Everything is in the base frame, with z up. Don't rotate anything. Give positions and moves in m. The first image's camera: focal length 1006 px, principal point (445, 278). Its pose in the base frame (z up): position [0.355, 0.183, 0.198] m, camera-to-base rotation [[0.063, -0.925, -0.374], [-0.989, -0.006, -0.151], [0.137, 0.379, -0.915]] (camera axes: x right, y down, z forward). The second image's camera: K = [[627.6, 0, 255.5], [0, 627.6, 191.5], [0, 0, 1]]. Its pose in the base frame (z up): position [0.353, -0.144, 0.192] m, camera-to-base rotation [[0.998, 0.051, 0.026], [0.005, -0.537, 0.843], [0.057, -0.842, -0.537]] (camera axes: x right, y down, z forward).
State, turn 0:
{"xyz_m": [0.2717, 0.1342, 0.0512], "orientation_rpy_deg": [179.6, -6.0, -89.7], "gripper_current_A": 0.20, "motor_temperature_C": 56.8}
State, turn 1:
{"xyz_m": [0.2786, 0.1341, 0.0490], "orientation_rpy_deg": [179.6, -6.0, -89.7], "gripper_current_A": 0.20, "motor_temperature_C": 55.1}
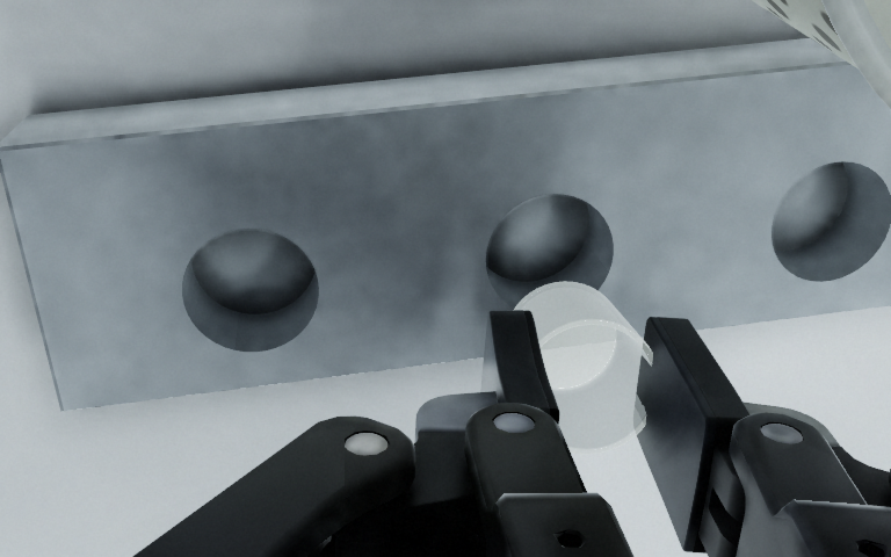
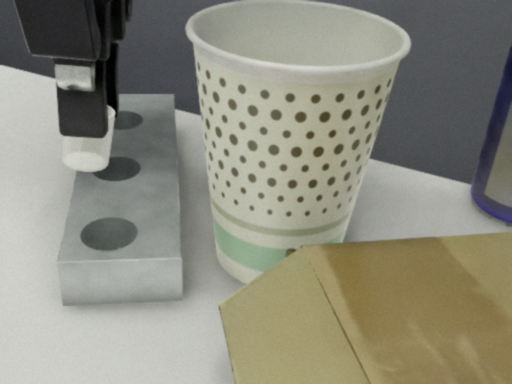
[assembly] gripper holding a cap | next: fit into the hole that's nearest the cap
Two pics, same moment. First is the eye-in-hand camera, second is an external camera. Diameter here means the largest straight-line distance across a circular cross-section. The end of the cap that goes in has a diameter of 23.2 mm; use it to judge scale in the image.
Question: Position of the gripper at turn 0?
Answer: [0.2717, 0.1342, 0.0512]
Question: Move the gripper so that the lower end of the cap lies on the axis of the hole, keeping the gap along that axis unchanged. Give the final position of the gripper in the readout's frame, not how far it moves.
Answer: [0.2935, 0.1371, 0.0490]
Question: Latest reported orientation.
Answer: [179.6, -6.0, -89.7]
